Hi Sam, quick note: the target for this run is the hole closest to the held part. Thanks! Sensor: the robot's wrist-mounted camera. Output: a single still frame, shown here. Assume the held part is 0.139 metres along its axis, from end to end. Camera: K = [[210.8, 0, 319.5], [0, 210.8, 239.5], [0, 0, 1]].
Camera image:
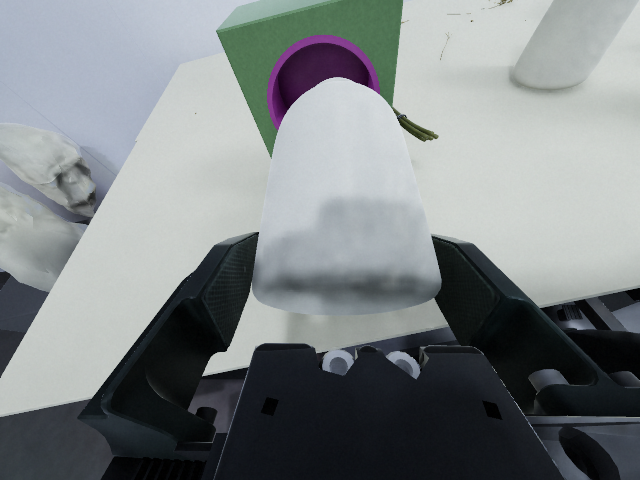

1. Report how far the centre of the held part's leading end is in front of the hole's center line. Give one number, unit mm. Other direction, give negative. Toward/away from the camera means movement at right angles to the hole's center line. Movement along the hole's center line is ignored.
+0.8

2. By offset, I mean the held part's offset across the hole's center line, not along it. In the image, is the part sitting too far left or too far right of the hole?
Right

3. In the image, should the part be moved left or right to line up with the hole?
Left

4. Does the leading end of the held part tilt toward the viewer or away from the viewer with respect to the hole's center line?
Toward

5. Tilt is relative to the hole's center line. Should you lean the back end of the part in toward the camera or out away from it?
toward

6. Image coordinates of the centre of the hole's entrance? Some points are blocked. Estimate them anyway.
x=323, y=108

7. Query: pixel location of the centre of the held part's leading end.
x=335, y=112

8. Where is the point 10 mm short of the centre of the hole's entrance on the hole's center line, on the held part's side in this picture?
x=323, y=115

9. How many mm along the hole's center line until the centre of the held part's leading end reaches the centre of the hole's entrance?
9.2 mm

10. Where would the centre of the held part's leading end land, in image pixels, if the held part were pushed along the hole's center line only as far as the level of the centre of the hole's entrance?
x=335, y=106
